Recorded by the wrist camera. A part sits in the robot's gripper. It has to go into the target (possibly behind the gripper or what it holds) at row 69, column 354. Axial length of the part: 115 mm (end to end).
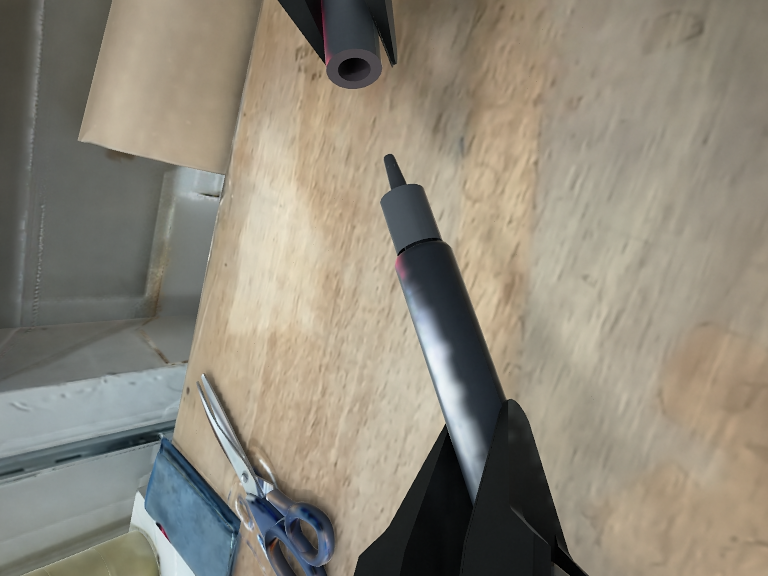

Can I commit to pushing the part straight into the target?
No. Swing the part's tail end 11° left, pivoting on its leading end. Move the part 7 mm left and 2 mm to the near side. Then slide it straight in.

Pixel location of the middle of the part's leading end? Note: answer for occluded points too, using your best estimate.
(388, 156)

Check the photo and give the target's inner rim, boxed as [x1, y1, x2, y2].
[337, 57, 370, 81]

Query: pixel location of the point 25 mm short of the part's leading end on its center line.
(417, 240)

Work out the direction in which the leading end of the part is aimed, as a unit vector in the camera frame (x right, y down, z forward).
[-0.28, -0.91, 0.31]

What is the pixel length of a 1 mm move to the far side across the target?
2.6

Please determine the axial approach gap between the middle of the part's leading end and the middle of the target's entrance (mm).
27

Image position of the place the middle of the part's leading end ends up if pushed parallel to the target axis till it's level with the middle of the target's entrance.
(378, 71)
